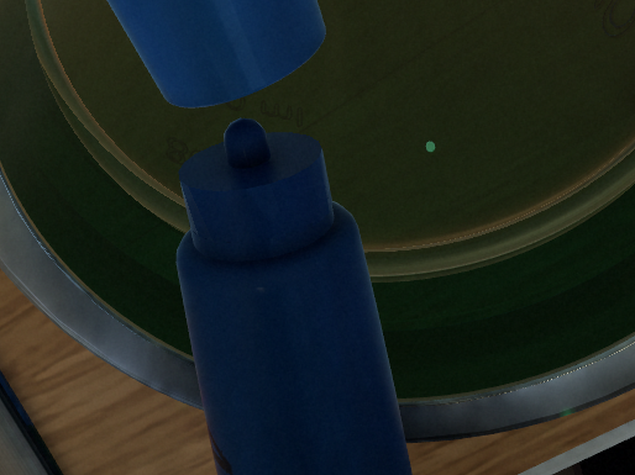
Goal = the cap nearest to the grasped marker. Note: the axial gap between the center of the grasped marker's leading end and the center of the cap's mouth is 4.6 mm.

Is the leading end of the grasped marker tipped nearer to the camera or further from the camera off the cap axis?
Further
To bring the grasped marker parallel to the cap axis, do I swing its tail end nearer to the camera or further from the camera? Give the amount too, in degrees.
Further, 4 degrees
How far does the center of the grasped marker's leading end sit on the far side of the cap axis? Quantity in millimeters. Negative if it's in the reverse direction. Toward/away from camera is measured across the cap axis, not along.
0
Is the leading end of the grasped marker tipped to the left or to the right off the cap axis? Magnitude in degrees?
Right, 12 degrees
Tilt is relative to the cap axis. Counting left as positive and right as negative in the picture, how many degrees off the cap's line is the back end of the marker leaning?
12°
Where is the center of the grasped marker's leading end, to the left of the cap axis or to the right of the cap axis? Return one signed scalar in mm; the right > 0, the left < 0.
-2
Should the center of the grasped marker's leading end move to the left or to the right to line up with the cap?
Right
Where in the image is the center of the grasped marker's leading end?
x=241, y=119
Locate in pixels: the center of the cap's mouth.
x=244, y=62
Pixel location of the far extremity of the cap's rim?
x=233, y=39
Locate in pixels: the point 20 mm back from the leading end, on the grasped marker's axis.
x=284, y=327
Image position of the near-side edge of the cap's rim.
x=257, y=89
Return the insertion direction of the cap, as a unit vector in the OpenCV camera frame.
[-0.40, -0.85, -0.35]
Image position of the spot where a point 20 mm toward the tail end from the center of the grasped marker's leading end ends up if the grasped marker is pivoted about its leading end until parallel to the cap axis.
x=325, y=306
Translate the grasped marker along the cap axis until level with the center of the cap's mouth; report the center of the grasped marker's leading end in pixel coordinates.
x=219, y=72
